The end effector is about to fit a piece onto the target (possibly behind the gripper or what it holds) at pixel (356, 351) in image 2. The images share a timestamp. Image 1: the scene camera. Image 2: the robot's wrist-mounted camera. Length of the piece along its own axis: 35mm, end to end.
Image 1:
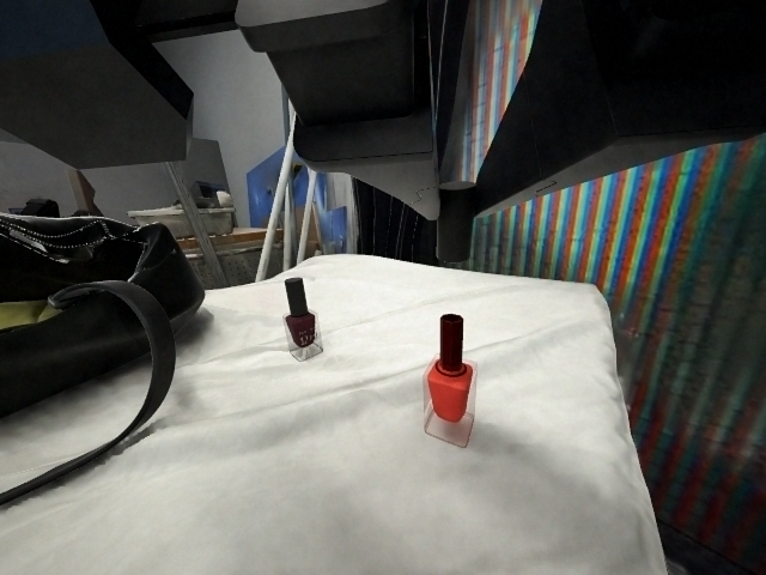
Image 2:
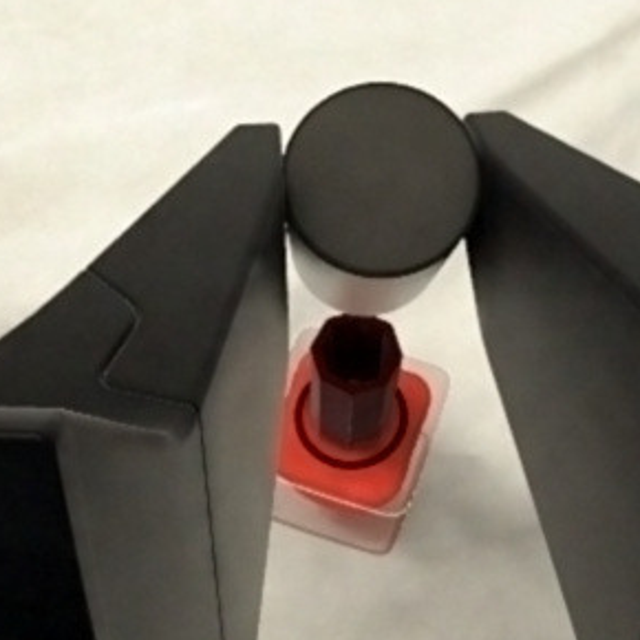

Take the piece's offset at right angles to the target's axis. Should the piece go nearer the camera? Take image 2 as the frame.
Yes
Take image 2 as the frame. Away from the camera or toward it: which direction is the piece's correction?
Toward the camera.
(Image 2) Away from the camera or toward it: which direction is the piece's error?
Away from the camera.
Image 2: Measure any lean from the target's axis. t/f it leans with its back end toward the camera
true
